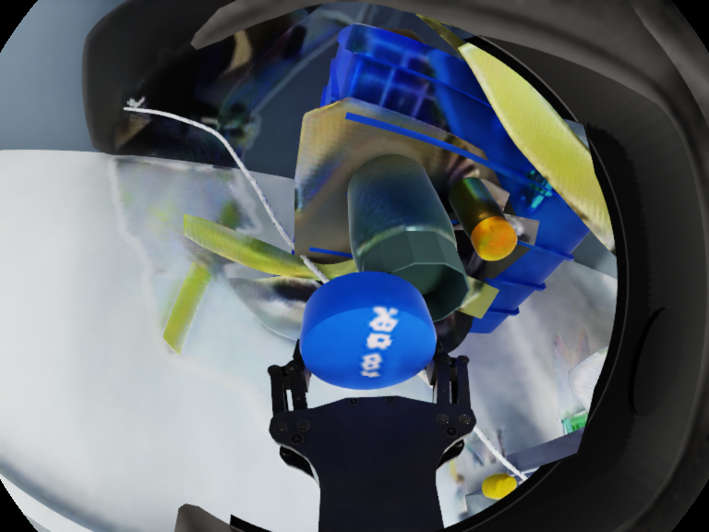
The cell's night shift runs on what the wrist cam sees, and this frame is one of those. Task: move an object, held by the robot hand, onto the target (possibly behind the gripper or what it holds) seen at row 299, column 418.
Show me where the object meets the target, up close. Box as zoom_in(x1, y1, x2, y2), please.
zoom_in(210, 170, 510, 470)
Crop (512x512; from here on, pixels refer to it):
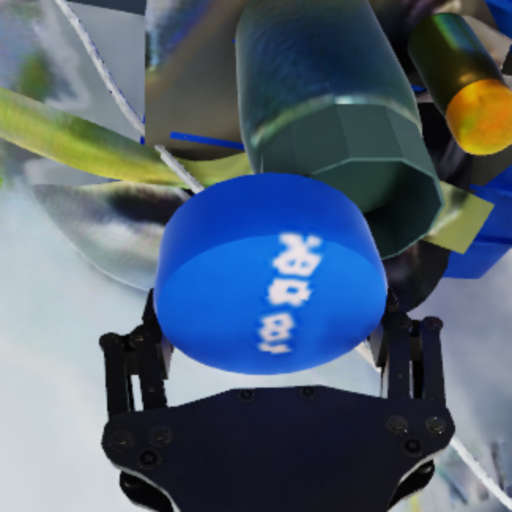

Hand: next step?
Swing the object's back end 13° further from the camera, pivoting on its leading end. Shift the object 33.1 mm to the right. Then slide it straight on.

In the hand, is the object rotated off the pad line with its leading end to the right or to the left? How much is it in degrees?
1° left

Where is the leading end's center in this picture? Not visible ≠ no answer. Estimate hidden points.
(266, 257)

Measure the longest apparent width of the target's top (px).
183

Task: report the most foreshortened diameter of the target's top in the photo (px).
106

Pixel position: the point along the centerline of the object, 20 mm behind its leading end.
(269, 301)

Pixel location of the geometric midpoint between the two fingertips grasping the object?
(268, 295)

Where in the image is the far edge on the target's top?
(356, 267)

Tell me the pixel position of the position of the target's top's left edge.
(263, 236)

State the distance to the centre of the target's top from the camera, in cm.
17.5 cm

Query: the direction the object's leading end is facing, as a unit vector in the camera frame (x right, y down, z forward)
[-0.03, -0.56, 0.83]

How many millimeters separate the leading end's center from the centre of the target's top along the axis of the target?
9.1 mm

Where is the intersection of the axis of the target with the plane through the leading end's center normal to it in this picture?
(360, 242)

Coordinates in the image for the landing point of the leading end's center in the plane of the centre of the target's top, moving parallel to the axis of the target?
(264, 236)
